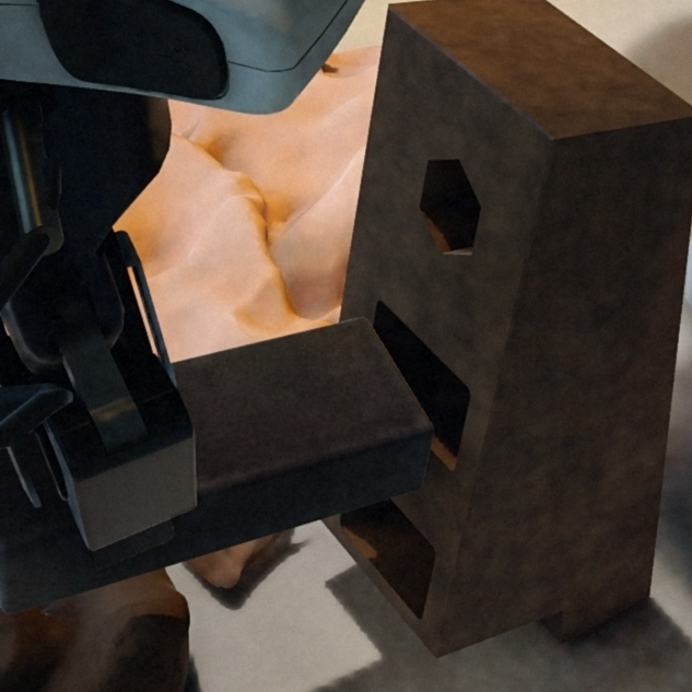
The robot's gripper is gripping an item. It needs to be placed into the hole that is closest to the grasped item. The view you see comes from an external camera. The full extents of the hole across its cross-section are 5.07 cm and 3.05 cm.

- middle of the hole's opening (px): [415, 383]
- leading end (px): [396, 401]
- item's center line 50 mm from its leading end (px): [239, 444]
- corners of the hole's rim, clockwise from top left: [377, 296], [471, 391], [453, 473], [364, 377]
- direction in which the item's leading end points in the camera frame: [0.85, -0.24, 0.46]
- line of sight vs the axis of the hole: 59°
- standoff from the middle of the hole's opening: 4.0 mm
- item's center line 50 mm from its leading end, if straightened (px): [248, 440]
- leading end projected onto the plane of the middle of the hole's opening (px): [407, 398]
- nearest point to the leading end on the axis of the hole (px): [404, 386]

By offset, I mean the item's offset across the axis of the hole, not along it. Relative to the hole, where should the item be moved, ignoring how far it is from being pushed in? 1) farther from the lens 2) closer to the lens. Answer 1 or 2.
2

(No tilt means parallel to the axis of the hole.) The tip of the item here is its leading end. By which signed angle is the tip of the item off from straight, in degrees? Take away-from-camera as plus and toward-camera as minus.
-8°

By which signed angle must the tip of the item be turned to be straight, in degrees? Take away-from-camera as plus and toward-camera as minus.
+8°

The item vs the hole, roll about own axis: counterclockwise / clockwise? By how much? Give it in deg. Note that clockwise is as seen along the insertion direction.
clockwise, 9°

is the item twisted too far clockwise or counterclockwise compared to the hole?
clockwise
